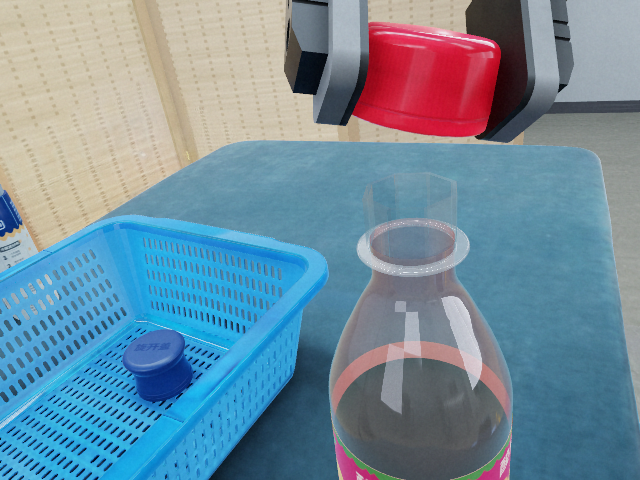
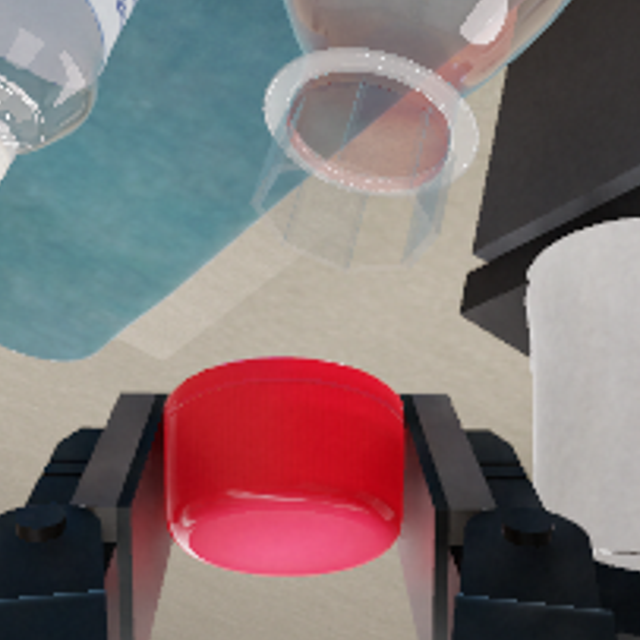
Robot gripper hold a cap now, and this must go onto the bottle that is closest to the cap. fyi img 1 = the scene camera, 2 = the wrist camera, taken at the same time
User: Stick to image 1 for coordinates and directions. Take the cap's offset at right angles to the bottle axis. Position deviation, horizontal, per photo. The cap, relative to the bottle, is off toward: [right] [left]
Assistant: Right

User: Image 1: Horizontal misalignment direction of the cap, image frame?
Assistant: right

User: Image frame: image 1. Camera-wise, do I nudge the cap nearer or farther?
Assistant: farther

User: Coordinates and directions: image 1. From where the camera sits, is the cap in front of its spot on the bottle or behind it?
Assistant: in front

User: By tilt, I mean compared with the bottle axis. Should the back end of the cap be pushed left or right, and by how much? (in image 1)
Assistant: Left, 14°

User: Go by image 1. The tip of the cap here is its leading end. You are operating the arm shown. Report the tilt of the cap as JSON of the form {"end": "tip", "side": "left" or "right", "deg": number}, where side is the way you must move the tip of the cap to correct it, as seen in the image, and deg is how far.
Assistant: {"end": "tip", "side": "right", "deg": 14}

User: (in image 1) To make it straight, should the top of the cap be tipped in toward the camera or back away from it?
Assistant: It should be tipped 4 degrees in toward the camera.

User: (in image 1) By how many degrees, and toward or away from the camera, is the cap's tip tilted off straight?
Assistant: 4 degrees, toward the camera.
